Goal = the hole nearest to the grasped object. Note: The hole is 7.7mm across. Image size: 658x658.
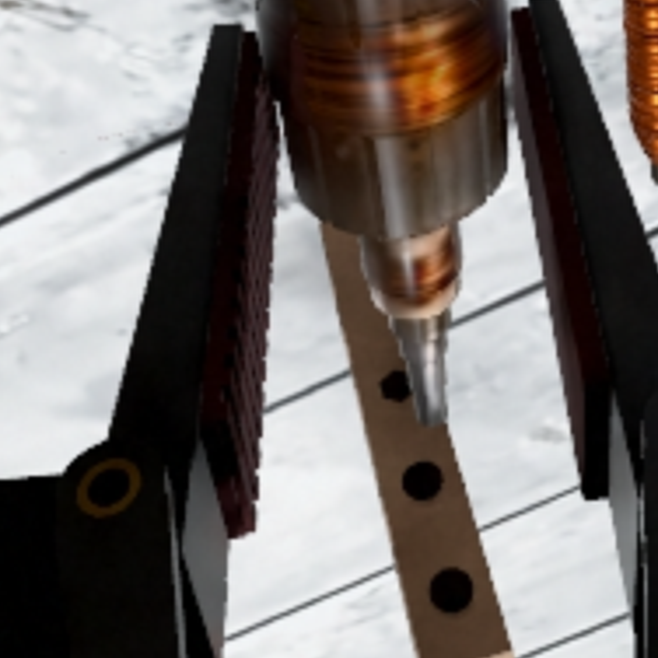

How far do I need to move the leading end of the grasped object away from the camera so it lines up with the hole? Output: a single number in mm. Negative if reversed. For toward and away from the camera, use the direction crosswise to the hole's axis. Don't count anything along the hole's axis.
-3
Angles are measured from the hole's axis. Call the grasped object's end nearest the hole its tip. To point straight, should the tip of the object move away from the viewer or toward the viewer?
away
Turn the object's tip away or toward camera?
away
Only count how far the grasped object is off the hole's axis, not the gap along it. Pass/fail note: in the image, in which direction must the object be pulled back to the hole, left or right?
Left
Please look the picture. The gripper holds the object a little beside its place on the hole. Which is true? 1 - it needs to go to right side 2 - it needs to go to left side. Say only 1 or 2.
2
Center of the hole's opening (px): (422, 480)
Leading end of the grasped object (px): (432, 415)
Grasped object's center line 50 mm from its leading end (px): (406, 205)
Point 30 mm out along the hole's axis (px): (407, 384)
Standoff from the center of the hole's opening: 14 mm
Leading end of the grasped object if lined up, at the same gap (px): (415, 436)
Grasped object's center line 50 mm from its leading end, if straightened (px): (406, 230)
